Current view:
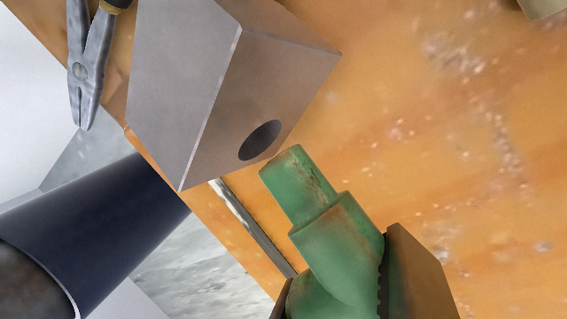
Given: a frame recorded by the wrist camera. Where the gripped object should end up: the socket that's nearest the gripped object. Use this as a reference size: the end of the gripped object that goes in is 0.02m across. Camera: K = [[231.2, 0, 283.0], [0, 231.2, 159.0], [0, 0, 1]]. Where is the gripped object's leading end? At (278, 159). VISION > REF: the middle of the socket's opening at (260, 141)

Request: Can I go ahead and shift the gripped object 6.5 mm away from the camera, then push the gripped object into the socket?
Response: No. Tilt the gripped object's tail end 6.4° right and 6.4° toward the camera, pivoting on its leading end. Then make that move, and guide it straight in.

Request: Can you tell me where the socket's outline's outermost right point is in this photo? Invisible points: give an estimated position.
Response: (281, 122)

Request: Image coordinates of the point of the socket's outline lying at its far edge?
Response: (267, 148)

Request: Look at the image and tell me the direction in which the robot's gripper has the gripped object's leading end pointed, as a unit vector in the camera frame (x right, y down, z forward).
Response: [-0.59, -0.79, 0.16]

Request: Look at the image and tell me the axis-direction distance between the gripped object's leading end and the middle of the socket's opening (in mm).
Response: 13.2

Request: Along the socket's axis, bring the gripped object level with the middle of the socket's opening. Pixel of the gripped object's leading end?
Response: (257, 135)

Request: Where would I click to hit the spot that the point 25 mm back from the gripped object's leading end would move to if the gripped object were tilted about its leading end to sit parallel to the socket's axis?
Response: (325, 208)
